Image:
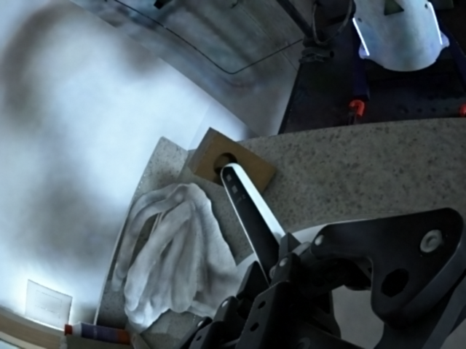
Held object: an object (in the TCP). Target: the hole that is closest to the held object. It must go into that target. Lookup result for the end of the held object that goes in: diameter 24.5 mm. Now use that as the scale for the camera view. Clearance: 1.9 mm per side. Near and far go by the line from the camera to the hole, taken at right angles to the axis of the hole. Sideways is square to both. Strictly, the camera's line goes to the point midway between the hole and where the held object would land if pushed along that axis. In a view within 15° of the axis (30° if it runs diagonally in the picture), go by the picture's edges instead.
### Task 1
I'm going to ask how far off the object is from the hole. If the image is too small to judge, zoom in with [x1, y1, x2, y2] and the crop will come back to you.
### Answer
[200, 130, 300, 230]
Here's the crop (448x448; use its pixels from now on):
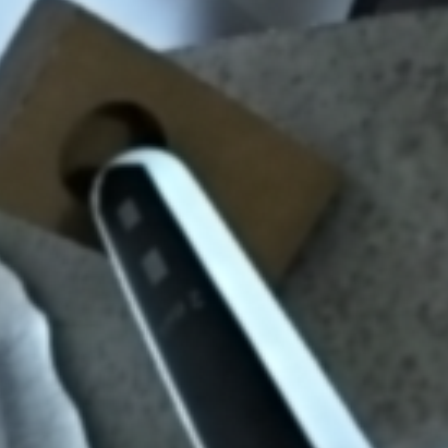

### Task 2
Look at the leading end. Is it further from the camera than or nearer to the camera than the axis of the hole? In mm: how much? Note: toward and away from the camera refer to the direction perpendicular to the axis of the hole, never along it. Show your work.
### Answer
Leading end at [139, 189], hole at [114, 157]
Gap along the axis ≈ 7.2 mm
Pushed straight in, it lands at [126, 178]
Its miss has a component of 22.9 px further from the camera
Scale that way ≈ 3.52 px/mm
Offset = 22.9 / 3.52 = 6.5 mm
=> further, 6.5 mm

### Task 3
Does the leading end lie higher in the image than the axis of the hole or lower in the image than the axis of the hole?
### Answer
lower

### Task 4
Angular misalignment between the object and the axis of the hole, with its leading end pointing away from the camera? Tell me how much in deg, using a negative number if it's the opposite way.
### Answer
2

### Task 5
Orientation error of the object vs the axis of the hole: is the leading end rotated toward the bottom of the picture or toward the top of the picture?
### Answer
up

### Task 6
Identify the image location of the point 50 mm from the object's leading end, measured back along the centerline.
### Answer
[210, 323]

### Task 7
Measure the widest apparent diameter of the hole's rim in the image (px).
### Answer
118 px

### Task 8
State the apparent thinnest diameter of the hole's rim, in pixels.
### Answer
101 px

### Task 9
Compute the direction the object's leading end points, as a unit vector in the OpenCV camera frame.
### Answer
[-0.28, -0.52, 0.81]

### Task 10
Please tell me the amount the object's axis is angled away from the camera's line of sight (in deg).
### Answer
35°

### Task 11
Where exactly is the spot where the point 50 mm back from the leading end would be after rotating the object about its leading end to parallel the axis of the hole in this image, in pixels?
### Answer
[253, 288]
